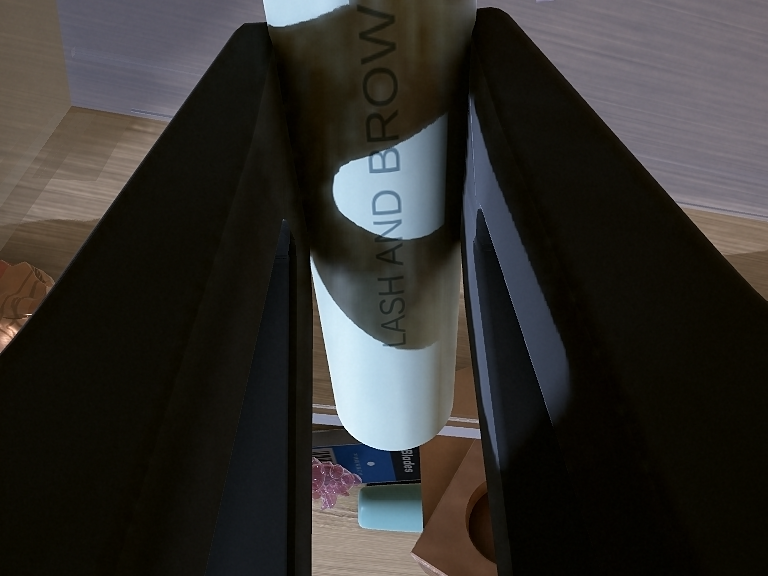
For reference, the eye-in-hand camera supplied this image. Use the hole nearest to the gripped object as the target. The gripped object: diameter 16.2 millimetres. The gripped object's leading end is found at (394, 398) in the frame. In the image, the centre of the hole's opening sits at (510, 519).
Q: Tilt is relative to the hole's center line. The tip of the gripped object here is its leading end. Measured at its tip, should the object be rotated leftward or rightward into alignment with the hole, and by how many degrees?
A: Rightward, 8°

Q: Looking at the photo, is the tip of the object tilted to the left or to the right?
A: To the left.

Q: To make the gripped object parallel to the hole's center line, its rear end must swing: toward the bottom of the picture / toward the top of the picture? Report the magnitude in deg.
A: Down, 8°

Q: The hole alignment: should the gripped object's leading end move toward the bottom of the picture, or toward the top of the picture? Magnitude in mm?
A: Up, 1 mm

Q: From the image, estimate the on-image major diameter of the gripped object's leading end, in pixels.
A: 117 px

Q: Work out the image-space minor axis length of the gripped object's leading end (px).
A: 102 px

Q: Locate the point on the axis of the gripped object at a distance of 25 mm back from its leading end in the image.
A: (387, 280)

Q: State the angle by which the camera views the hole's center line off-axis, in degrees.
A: 13°

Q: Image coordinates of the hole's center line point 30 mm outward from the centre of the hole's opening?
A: (507, 484)

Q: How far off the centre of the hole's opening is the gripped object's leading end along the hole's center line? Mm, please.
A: Can't tell exactly when looking along the axis: about 70 to 87 mm. A look from the side would help.

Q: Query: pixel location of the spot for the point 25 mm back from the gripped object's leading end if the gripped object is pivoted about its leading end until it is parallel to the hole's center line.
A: (354, 307)

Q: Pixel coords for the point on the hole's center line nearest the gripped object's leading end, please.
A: (498, 384)

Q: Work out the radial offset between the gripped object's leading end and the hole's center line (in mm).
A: 14 mm
